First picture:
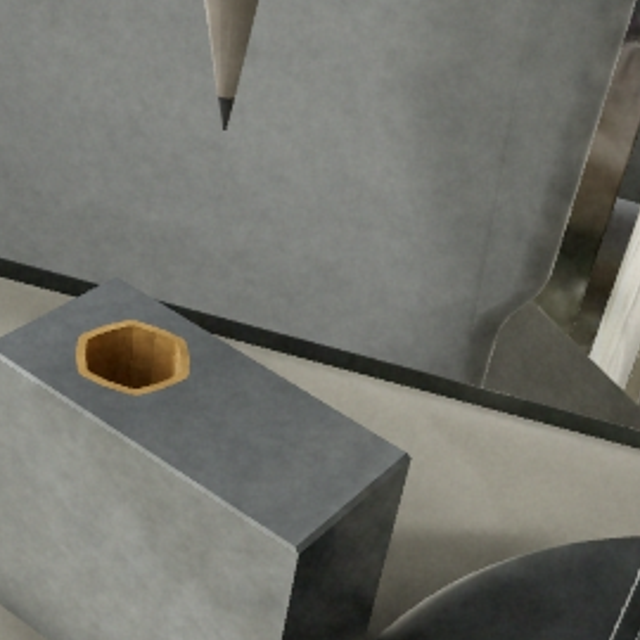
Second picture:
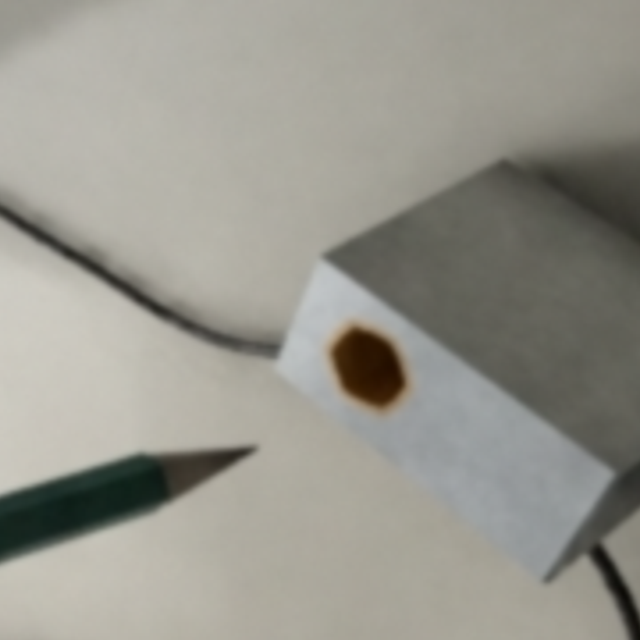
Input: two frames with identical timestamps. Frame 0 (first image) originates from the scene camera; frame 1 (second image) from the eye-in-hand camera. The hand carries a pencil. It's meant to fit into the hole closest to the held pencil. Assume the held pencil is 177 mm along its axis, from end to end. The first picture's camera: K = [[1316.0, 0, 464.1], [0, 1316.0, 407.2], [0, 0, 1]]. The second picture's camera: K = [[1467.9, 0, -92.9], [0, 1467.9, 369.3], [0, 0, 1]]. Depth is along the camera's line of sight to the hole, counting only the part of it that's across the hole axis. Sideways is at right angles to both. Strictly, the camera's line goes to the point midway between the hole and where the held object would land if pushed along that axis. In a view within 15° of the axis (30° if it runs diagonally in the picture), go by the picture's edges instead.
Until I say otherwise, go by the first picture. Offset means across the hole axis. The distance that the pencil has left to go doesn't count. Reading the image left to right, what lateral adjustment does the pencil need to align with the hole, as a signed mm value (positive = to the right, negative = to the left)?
-8.1 mm
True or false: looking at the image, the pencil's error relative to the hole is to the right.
True
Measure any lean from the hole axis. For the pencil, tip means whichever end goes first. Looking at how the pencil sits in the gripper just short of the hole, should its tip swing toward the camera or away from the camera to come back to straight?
Its tip should swing 10° away from the camera.
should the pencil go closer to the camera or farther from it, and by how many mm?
closer to the camera, 2.2 mm
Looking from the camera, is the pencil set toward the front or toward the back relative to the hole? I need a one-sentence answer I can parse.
It is set toward the back.
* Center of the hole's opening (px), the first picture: (133, 356)
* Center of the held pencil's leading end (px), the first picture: (224, 130)
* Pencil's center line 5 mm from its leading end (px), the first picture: (226, 86)
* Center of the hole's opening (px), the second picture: (367, 367)
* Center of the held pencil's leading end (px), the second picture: (259, 447)
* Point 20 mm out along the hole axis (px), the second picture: (276, 422)
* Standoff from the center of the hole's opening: 32.2 mm
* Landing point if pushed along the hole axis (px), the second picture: (412, 353)
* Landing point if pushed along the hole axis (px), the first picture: (199, 351)
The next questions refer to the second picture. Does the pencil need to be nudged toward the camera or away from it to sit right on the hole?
Away from it
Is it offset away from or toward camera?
Toward
